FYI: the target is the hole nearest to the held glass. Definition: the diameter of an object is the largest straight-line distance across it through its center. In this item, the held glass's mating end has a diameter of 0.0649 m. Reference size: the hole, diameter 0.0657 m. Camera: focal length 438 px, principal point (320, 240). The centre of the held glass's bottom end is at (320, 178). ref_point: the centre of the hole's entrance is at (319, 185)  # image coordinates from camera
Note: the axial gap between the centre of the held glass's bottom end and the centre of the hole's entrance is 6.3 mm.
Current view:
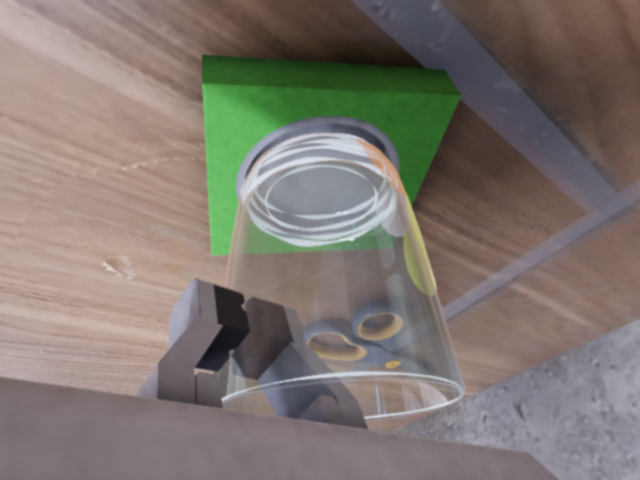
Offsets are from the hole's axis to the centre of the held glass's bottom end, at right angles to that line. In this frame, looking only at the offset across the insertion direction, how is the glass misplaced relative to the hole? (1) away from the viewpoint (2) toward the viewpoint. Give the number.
2
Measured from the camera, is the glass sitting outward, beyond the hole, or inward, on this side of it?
Inward
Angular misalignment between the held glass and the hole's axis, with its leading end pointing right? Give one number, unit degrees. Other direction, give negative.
8
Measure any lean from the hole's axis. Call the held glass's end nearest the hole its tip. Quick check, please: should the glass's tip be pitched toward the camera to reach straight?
No
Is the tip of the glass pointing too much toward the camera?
Yes
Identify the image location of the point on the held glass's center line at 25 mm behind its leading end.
(324, 229)
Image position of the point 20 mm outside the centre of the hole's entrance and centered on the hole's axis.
(327, 218)
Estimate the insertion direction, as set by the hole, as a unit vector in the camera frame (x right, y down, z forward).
[-0.17, -0.77, 0.62]
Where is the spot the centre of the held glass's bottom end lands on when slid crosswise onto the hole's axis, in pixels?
(321, 195)
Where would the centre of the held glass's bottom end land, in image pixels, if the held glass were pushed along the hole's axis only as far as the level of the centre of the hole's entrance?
(317, 167)
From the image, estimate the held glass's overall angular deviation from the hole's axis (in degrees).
11
